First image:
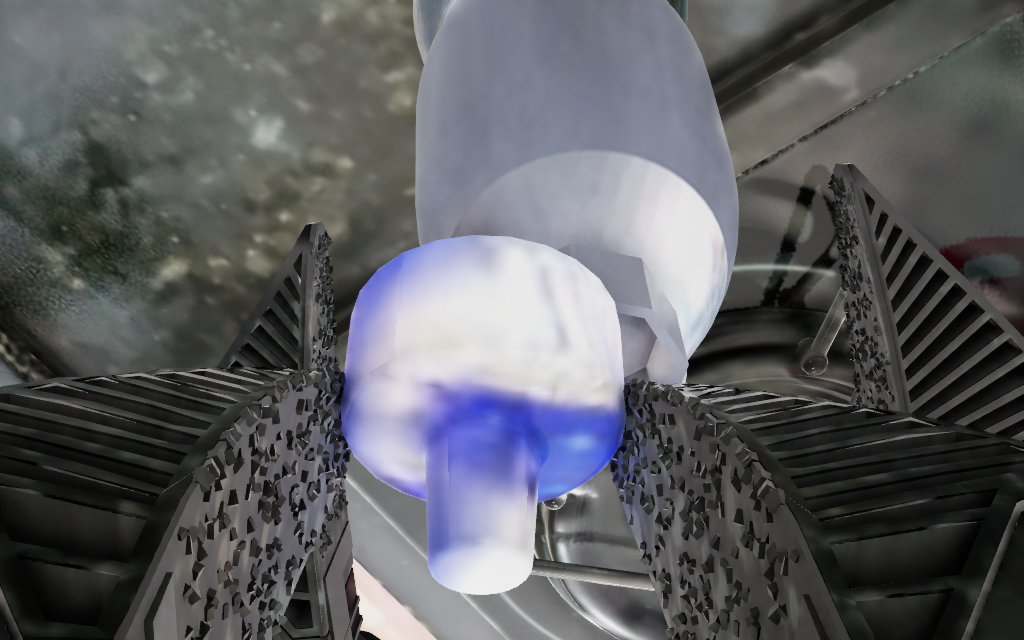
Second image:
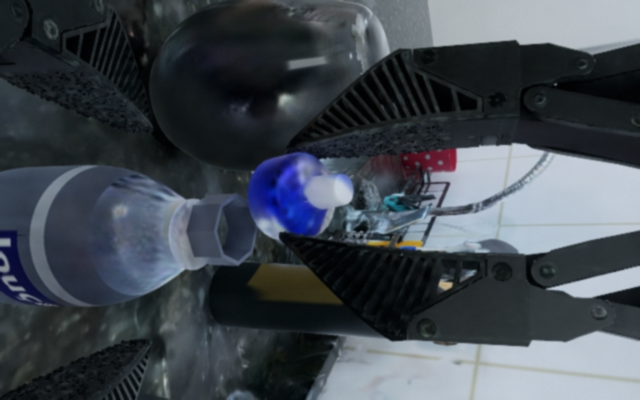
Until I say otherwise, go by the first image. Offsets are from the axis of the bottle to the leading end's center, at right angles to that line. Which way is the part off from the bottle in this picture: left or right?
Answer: left

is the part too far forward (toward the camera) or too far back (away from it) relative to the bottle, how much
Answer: too far forward, 13.8 mm

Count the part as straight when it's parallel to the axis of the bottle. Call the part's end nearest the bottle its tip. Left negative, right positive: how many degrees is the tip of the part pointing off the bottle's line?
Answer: 2°

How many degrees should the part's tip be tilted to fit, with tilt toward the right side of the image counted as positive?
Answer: -2°

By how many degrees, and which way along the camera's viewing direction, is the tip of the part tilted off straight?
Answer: 16° toward the camera

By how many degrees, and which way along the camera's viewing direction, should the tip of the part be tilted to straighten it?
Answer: 16° away from the camera
